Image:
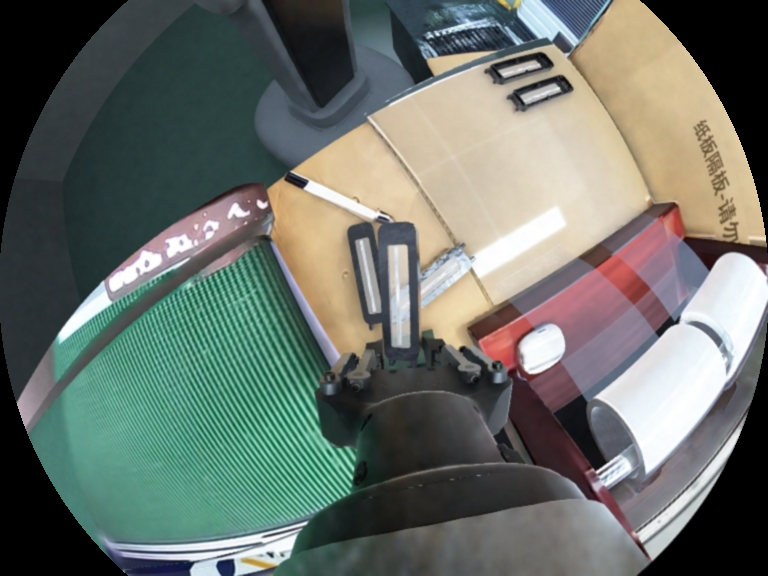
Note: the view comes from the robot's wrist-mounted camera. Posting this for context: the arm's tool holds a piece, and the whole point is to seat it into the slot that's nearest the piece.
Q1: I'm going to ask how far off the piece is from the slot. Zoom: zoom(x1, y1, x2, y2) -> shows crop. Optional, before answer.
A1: zoom(270, 230, 470, 430)
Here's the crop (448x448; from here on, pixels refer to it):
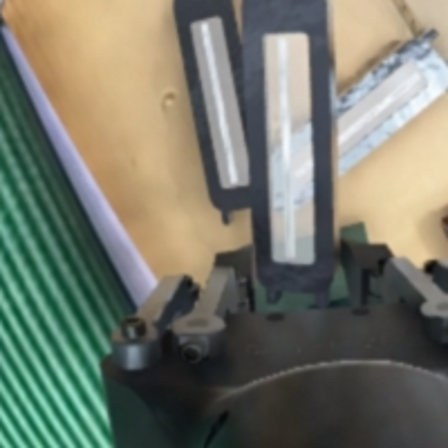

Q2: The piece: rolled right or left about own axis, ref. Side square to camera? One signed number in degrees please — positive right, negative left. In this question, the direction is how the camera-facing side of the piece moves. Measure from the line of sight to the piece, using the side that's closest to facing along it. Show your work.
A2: Across its leading end, its midline runs from (269, 300) to (328, 304)
Square to the camera, that would run from (267, 303) to (329, 301)
So it's rolled about 15° left
Answer: -15

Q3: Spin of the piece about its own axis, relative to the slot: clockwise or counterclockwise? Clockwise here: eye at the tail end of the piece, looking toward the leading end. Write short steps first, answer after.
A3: Across its leading end, its midline runs from (269, 300) to (328, 304)
Matched to the slot, that would run from (267, 302) to (329, 302)
So it's rolled about 11° clockwise
Answer: Clockwise

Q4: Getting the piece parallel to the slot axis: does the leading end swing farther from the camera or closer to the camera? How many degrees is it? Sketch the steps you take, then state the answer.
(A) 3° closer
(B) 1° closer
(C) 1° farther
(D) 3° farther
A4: If it were straight, the piece would be seen about 66° from end-on
It's seen about 65° from end-on
Its tail end leans 66 - 65 = 1° closer to the camera, so its leading end points farther from the camera
Answer: B

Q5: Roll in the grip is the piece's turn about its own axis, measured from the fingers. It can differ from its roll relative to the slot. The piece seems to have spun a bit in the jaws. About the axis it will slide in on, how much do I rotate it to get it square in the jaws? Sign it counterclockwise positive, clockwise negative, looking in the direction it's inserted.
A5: 18°

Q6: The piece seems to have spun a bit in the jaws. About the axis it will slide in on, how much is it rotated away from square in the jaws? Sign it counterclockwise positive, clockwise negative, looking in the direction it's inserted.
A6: -18°

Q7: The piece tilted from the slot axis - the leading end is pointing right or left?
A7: Left

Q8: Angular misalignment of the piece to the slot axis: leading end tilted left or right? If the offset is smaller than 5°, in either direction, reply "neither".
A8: Left

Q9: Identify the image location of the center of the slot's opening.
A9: (313, 312)

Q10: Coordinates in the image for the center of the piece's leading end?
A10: (298, 302)

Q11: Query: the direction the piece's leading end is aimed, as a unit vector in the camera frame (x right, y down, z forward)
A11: [0.05, 0.99, 0.15]

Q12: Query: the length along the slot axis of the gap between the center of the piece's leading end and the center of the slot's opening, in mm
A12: 3.9 mm

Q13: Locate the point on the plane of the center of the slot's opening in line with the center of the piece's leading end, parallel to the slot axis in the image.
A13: (301, 310)

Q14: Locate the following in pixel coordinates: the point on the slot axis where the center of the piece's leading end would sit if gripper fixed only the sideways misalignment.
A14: (311, 303)
